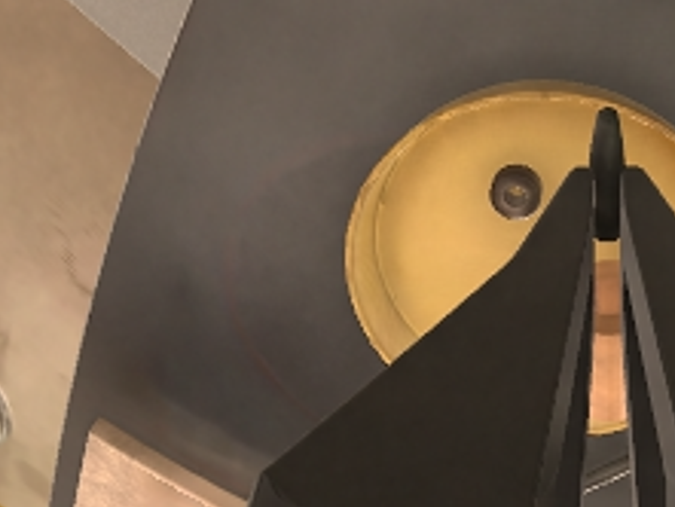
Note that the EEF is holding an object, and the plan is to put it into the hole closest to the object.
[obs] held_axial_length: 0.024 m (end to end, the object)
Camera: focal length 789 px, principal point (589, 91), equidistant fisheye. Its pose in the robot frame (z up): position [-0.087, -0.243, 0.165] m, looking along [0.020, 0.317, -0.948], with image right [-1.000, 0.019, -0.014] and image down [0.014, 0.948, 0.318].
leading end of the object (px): (606, 232)
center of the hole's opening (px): (609, 295)
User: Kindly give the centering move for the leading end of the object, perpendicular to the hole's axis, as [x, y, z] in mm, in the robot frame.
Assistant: [-0.3, -1.0, -3.8]
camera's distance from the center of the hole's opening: 13.9 cm
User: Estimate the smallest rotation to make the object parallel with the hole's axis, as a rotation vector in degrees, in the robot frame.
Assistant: [5, 0, 0]
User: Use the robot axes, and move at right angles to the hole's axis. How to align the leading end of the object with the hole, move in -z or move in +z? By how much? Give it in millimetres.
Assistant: -z, 3.8 mm
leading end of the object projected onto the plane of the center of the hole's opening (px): (607, 312)
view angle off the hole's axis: 43°
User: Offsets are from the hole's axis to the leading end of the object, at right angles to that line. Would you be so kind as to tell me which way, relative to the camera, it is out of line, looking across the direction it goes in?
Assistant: Toward the camera
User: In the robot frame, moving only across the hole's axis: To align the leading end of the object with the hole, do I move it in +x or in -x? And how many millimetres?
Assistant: -x, 0.3 mm
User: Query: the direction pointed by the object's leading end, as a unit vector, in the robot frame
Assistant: [0.01, 0.95, -0.32]
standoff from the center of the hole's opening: 18.8 mm
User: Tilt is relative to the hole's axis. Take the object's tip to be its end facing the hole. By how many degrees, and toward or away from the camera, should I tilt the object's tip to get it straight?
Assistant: 5 degrees, toward the camera.
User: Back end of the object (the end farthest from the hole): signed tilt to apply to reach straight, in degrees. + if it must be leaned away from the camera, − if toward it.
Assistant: 5°
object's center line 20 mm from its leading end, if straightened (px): (605, 126)
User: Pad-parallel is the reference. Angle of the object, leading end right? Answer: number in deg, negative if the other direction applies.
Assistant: 0
